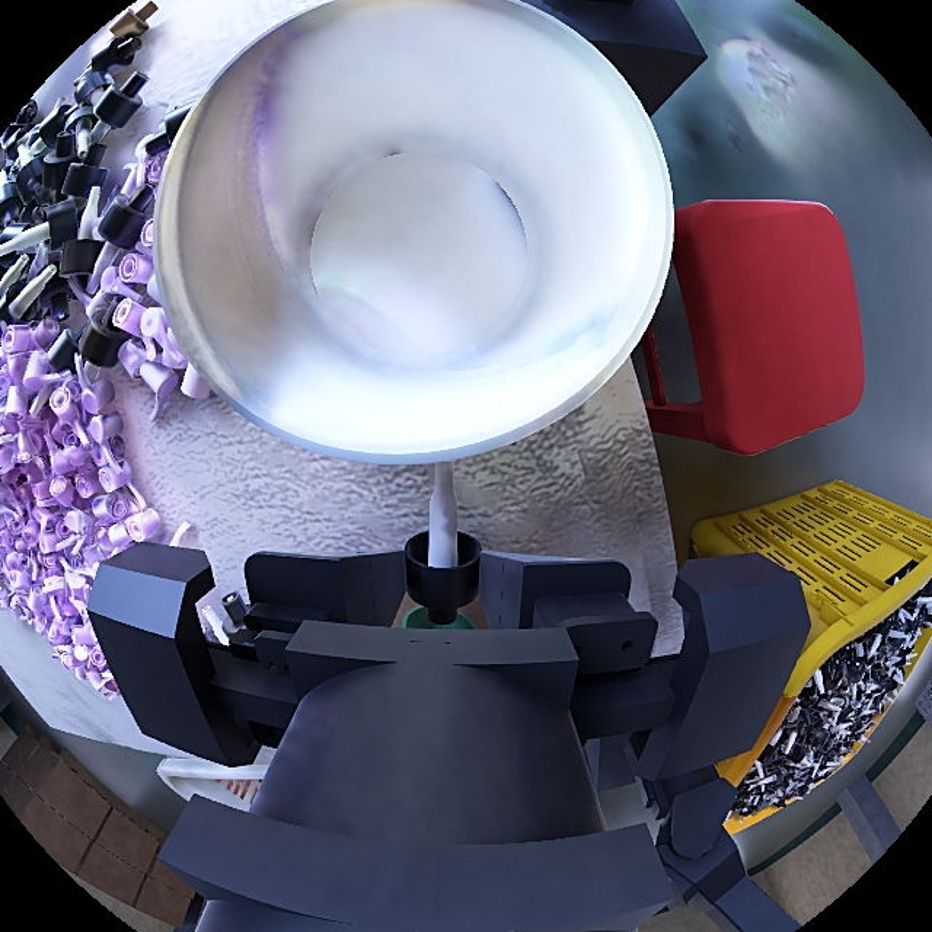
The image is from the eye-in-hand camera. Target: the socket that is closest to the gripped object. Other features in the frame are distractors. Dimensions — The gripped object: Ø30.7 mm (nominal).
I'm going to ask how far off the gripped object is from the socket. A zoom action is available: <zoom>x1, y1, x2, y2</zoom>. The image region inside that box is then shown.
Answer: <zoom>280, 440, 570, 730</zoom>
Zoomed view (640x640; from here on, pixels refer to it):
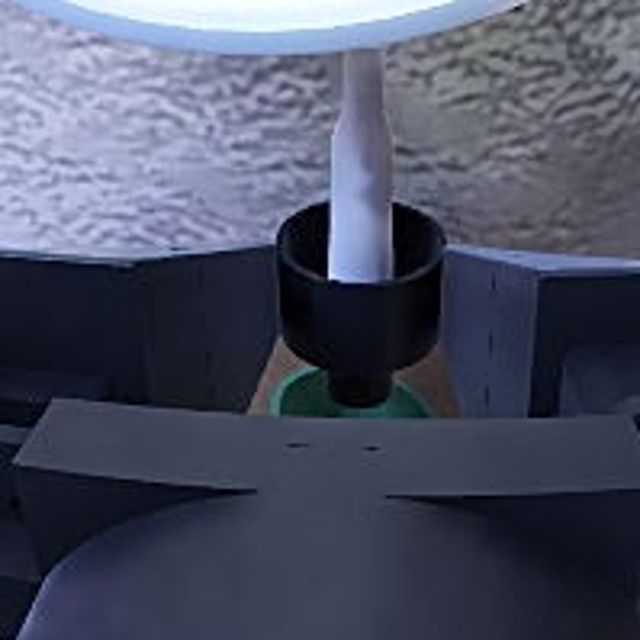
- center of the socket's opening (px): [356, 417]
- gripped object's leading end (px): [359, 387]
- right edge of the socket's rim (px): [432, 438]
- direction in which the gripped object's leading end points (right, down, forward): [-0.04, 0.94, 0.33]

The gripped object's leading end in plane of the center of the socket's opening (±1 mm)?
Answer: no
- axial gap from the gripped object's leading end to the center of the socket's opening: 10 mm

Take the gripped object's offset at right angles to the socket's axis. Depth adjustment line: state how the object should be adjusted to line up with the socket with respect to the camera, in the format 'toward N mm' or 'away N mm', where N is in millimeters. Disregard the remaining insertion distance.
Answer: away 2 mm

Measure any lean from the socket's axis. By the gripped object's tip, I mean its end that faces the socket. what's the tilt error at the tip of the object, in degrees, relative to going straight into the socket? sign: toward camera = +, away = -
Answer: -3°

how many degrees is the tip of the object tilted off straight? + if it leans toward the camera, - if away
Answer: -3°

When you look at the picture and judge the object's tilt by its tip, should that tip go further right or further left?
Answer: The tip should go further left.
